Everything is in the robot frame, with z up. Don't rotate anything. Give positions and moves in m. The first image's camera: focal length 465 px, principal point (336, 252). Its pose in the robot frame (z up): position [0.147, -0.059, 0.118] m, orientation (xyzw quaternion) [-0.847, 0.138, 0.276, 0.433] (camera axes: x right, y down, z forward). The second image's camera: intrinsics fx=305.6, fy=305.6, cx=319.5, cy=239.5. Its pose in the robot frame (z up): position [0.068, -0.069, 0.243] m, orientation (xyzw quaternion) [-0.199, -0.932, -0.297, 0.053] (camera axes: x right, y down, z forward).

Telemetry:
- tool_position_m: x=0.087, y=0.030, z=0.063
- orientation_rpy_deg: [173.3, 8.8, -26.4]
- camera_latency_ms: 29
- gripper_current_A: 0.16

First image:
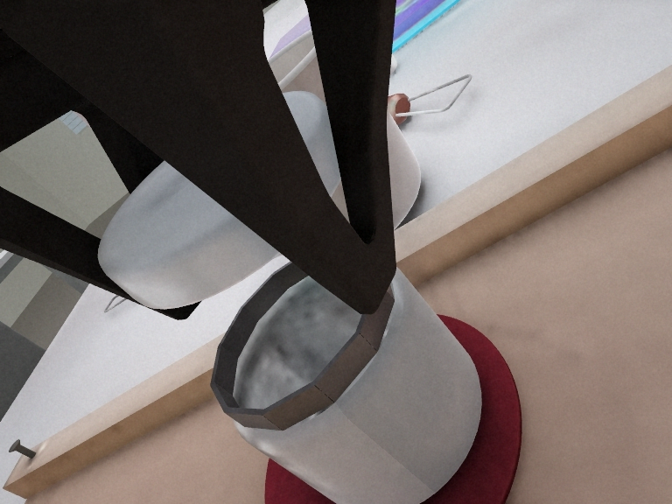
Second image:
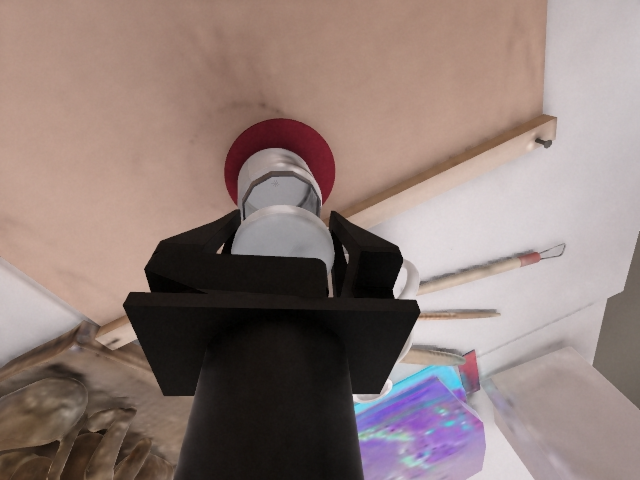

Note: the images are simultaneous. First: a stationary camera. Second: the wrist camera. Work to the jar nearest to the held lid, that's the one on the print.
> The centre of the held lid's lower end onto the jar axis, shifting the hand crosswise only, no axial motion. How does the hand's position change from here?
x=-0.007, y=-0.008, z=0.000
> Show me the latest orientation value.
[173.3, 8.8, -26.4]
